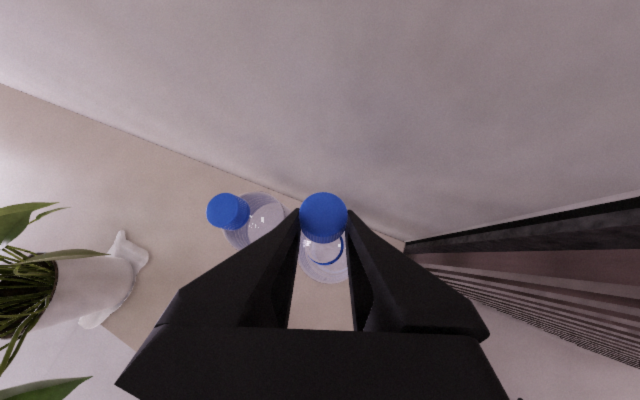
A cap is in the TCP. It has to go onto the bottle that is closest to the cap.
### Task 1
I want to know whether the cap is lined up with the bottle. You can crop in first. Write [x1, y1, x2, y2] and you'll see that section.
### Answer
[270, 170, 380, 280]
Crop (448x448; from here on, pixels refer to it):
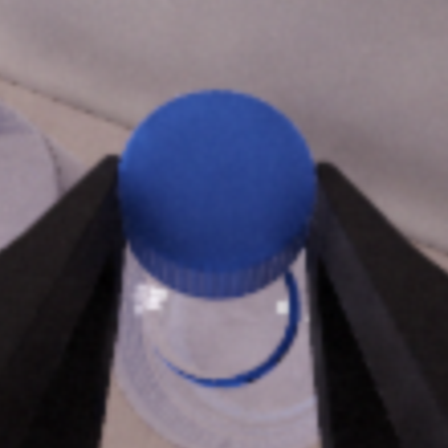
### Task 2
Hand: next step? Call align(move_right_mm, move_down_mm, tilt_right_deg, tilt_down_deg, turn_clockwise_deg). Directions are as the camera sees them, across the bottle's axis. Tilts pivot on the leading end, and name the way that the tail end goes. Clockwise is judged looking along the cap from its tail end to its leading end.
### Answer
align(-2.5, 13.5, -7, 12, 0)
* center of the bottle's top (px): (214, 302)
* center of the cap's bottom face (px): (215, 206)
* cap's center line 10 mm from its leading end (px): (216, 180)
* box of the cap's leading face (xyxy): [121, 123, 310, 301]
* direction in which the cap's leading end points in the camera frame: [0.00, 0.47, 0.88]
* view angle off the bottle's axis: 7.2 degrees
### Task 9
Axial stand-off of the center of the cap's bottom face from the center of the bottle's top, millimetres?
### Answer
Unclear when looking along the axis: probably 16 to 31 mm. A side view would settle it.
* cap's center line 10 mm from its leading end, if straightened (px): (208, 194)
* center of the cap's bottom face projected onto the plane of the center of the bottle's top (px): (227, 224)
